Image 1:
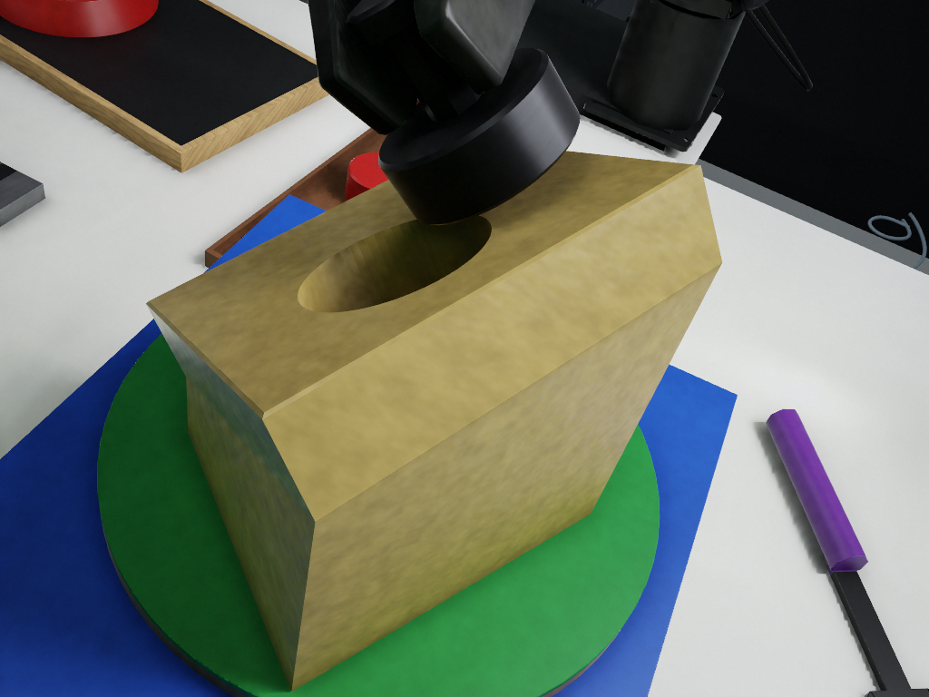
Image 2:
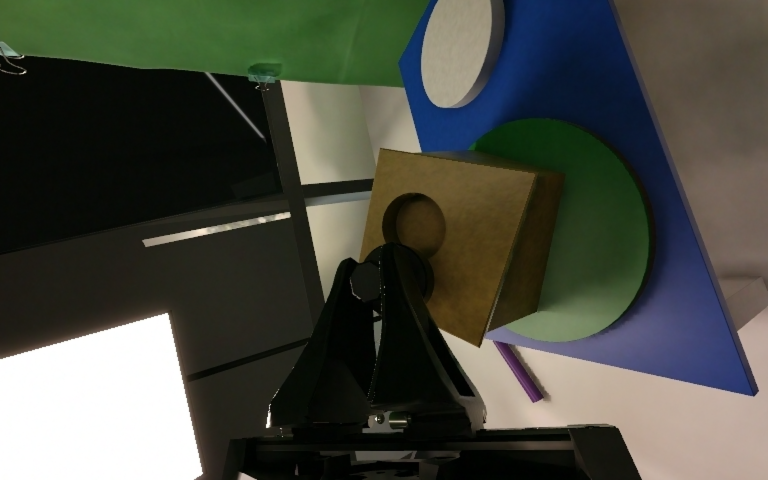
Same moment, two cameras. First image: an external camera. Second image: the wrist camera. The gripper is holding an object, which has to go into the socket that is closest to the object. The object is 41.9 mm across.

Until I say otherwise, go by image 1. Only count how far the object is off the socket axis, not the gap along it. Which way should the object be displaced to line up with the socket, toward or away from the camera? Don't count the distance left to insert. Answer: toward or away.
toward

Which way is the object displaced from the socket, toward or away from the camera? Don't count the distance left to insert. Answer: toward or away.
away

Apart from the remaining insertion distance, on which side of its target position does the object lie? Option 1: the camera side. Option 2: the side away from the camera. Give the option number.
2

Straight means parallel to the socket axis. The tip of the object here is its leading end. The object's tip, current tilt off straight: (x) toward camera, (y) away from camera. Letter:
y

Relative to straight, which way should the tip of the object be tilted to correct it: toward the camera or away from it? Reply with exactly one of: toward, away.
toward

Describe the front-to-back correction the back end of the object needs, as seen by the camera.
Leaning away from the camera

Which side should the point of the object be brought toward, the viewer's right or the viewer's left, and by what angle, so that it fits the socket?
The viewer's left, 13°

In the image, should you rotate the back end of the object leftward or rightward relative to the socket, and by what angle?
Rightward, 13°

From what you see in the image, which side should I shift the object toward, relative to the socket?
The left
